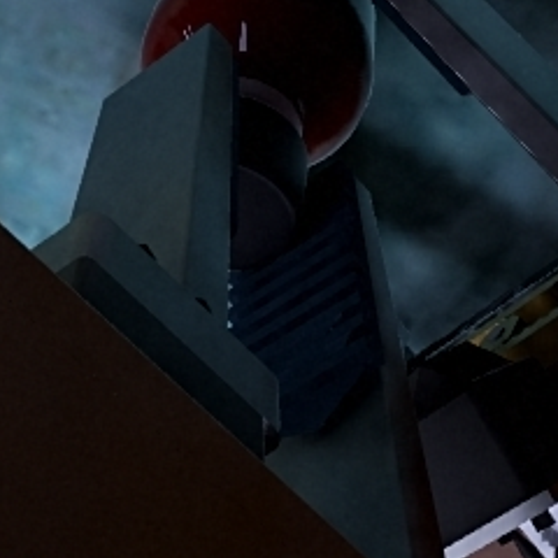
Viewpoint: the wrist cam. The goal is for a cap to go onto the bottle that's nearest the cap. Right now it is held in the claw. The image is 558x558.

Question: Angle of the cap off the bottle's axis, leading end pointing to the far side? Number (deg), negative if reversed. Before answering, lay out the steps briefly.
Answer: If it were straight, the cap would be seen about 37° from end-on
It's seen about 43° from end-on
Its rear end leans 43 - 37 = 6° to the far side, so its leading end points to the near side
Answer: -6

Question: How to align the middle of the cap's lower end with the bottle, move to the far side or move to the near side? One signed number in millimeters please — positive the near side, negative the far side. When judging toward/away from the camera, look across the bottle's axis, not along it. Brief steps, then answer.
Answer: Leading end at [230, 154], bottle at [236, 149]
Gap along the axis ≈ 4.3 mm
Pushed straight on, it lands at [234, 139]
Its miss has a component of 8.9 px to the near side
Scale that way ≈ 4.82 px/mm
Offset = 8.9 / 4.82 = 1.8 mm
Answer: -1.8
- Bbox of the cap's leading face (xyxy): [154, 92, 308, 212]
